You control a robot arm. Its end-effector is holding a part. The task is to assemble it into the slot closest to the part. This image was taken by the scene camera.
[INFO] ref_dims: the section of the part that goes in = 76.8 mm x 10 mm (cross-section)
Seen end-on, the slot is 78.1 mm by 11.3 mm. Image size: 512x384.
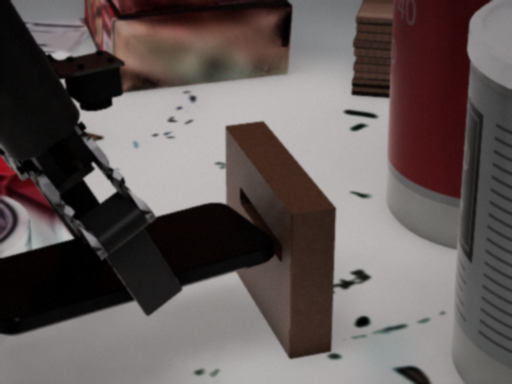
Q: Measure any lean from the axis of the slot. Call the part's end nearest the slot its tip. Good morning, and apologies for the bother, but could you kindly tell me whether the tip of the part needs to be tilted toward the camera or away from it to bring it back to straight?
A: Toward

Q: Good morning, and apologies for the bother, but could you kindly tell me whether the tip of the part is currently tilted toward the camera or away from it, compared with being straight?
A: Away

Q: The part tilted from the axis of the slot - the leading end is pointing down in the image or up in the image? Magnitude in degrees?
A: Up, 6 degrees

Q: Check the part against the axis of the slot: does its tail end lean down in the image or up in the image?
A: Down

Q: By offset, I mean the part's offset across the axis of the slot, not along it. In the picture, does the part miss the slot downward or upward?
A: It misses downward in the picture.

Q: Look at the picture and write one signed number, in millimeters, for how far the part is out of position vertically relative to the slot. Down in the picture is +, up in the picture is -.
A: +1.4 mm

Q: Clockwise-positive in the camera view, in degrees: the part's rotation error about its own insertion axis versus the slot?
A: -5°

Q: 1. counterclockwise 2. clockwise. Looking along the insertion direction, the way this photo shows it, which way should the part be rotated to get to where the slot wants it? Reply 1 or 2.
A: 2

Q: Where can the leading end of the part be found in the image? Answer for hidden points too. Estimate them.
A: (251, 227)

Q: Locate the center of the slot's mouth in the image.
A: (260, 223)

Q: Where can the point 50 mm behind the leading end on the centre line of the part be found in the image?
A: (170, 249)

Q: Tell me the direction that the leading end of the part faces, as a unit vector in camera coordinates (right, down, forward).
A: [0.89, -0.24, 0.39]

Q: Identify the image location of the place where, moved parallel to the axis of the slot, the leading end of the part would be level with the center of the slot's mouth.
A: (261, 226)

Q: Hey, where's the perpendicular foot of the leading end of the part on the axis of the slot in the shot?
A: (250, 225)
